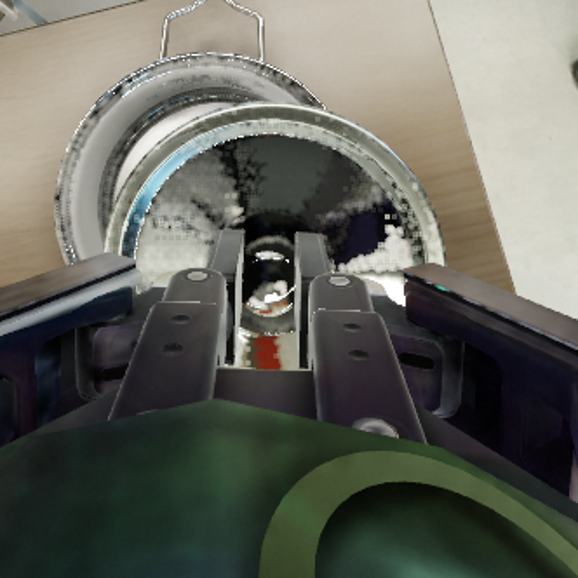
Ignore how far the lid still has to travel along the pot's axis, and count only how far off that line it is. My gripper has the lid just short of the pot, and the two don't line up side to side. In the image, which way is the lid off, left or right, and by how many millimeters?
Right, 21.9 mm
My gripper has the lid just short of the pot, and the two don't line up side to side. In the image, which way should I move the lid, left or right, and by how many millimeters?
Left, 21.9 mm
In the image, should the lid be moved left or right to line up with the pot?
Left
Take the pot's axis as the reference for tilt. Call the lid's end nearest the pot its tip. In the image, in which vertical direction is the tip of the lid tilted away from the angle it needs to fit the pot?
Up
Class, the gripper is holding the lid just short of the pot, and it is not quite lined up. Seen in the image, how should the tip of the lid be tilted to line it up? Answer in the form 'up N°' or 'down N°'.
down 16°
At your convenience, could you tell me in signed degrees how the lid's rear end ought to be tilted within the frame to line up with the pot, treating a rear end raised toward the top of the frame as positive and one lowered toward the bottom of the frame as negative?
+16°
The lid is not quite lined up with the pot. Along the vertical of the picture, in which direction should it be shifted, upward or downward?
Upward
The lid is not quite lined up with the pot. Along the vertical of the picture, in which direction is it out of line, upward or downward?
Downward
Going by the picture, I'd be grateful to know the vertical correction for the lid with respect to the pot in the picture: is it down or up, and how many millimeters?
Up, 21.3 mm
